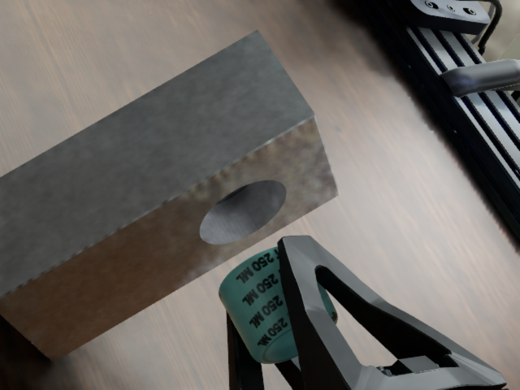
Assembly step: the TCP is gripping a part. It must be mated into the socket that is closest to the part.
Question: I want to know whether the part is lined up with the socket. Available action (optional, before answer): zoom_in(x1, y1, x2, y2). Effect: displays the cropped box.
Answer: zoom_in(130, 130, 350, 350)
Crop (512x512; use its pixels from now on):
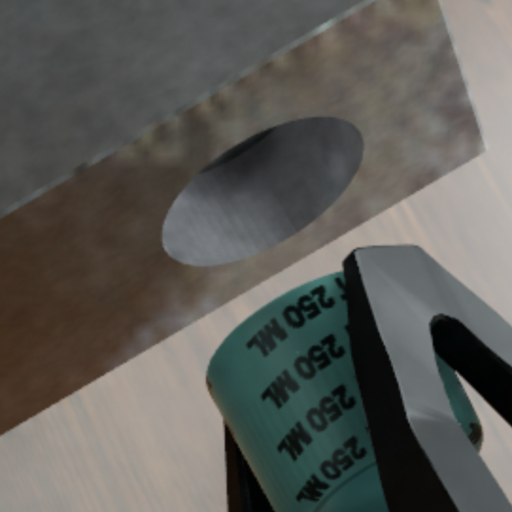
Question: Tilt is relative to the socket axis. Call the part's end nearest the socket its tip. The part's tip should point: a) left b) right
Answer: a
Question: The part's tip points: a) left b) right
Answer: b
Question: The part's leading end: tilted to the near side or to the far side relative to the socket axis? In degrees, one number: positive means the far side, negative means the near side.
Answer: -1
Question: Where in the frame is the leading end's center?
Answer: [304, 328]
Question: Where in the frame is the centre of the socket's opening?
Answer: [263, 192]
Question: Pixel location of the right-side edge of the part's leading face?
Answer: [404, 274]
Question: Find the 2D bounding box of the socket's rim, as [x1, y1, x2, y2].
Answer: [161, 116, 363, 265]
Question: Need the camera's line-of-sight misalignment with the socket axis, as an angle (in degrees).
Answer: 62°
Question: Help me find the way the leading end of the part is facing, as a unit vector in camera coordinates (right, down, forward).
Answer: [-0.43, -0.78, 0.45]
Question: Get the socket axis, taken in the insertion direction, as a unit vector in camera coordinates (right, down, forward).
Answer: [-0.47, -0.75, 0.47]
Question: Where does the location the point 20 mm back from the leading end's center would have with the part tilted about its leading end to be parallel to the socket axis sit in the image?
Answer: [370, 437]
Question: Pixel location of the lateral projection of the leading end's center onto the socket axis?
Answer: [333, 307]
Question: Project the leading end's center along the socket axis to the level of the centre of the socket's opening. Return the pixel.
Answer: [235, 214]
